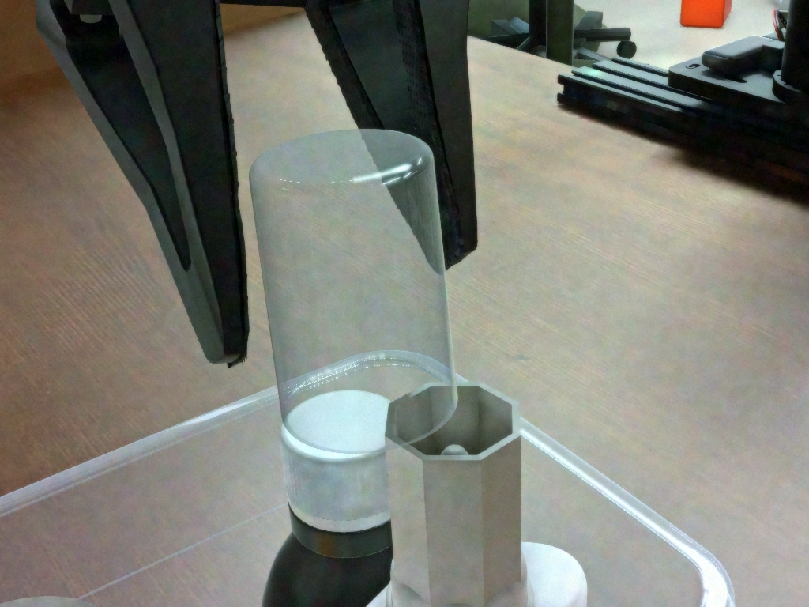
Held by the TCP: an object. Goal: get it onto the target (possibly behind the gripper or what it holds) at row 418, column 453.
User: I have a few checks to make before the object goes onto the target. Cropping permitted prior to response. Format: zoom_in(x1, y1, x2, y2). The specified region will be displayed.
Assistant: zoom_in(130, 70, 570, 510)
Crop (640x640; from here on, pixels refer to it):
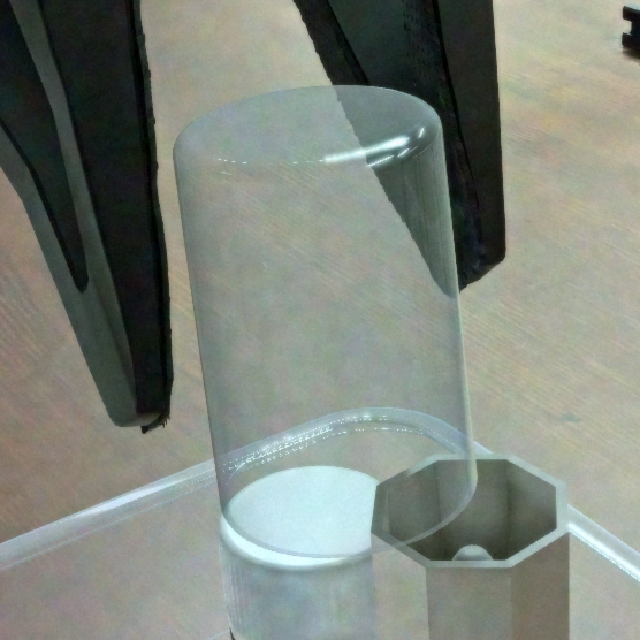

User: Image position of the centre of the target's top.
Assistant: (470, 507)

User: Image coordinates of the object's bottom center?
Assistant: (348, 486)

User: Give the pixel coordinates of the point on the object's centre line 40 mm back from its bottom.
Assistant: (312, 180)

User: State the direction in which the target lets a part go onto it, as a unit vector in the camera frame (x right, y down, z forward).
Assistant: [0.05, 0.87, 0.49]

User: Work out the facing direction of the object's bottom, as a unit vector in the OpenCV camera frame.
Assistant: [0.09, 0.90, 0.44]

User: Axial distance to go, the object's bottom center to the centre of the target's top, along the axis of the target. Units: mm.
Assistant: 4.6 mm

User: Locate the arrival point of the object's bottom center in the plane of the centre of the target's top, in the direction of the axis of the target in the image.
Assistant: (351, 516)

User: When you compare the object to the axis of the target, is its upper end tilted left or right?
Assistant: left

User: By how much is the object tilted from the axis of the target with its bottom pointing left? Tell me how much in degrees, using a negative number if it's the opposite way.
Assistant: -1.9

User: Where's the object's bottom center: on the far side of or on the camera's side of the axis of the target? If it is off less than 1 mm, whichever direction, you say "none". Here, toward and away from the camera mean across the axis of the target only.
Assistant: none

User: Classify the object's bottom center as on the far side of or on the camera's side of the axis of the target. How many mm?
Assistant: camera's side, 0.5 mm

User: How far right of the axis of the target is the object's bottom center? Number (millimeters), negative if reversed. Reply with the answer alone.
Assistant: -14.8

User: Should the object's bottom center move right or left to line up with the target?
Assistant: right

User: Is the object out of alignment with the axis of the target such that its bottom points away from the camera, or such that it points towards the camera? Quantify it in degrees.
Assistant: towards, 3.5°

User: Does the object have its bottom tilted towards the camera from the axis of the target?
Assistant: yes
